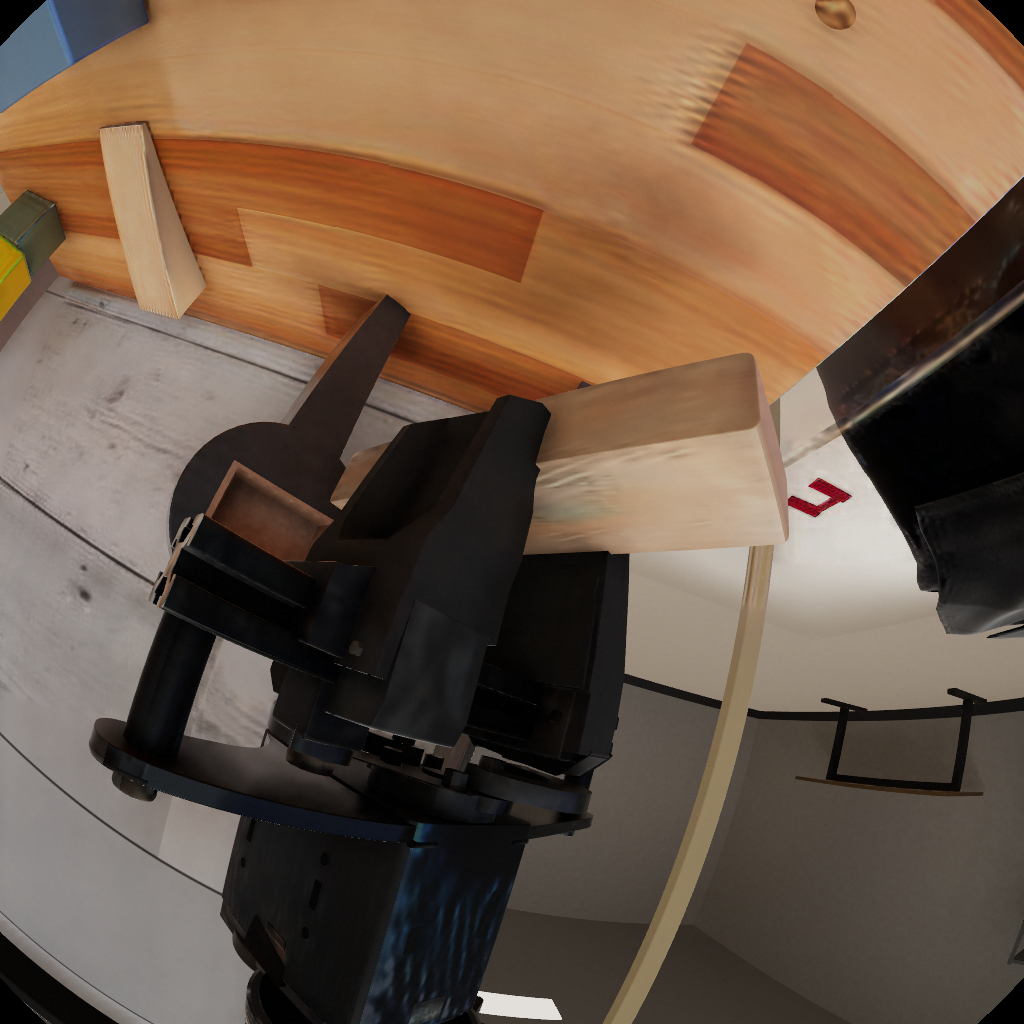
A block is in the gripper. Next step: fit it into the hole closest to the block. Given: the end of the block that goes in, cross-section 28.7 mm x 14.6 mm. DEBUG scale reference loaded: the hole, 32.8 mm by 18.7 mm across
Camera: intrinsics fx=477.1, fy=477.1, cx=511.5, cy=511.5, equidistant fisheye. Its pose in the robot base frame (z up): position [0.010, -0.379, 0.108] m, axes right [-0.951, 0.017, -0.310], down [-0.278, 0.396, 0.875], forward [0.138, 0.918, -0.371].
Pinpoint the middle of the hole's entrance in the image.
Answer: [271, 525]
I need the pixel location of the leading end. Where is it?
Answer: [381, 509]
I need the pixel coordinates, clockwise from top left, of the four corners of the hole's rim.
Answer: [238, 466], [333, 523], [307, 582], [206, 527]
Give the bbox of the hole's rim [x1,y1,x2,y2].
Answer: [206, 466, 333, 582]
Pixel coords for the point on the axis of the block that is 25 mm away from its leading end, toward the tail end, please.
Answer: [451, 498]
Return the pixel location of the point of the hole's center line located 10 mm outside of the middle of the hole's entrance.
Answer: [281, 524]
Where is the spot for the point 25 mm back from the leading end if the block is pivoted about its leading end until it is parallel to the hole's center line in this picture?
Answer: [437, 500]
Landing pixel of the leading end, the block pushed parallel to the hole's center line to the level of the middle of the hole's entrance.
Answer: [343, 514]
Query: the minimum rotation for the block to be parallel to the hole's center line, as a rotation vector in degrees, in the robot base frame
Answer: [-4, 4, 7]
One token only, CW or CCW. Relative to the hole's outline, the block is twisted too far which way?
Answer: CW
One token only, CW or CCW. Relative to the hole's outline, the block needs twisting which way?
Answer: CCW
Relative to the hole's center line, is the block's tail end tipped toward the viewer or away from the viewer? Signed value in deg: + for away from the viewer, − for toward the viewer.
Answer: 9
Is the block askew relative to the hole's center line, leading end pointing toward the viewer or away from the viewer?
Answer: toward
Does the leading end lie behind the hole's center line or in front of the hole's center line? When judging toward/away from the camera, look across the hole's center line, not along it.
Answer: behind
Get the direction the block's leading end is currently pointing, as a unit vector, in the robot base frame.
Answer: [0.81, 0.58, 0.10]
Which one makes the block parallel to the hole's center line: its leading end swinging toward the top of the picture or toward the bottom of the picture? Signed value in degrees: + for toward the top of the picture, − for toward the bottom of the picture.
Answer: 0
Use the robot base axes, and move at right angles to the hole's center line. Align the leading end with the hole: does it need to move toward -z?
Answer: no
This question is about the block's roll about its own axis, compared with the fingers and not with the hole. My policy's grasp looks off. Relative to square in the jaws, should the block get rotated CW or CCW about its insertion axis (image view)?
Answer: CCW
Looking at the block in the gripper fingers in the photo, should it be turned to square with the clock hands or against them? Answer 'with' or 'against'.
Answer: against
